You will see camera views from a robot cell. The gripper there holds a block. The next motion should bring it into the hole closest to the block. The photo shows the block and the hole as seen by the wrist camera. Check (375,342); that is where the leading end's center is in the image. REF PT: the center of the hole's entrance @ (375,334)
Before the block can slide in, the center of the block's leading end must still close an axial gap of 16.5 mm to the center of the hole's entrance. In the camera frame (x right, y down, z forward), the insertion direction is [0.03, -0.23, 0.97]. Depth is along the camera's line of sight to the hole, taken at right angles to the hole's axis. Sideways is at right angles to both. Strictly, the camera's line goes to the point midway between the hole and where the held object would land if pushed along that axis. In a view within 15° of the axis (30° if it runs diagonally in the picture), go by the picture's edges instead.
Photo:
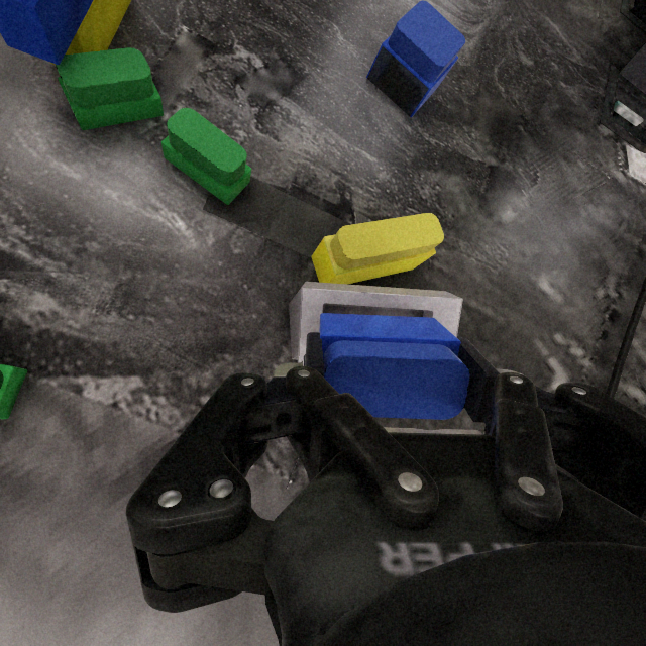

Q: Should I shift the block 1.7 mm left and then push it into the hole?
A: Not yet. That move goes the wrong way. Swing the block's back end 4° toward the camera, pivoting on its leading end. Move the block 1.7 mm right. Then push it straight in.
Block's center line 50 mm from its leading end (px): (393,382)
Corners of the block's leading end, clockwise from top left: (320,312), (435,317), (428,370), (317,366)
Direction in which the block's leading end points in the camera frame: [-0.01, -0.28, 0.96]
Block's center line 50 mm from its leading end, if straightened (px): (389,375)
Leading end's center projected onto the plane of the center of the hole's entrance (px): (372,334)
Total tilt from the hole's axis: 4°
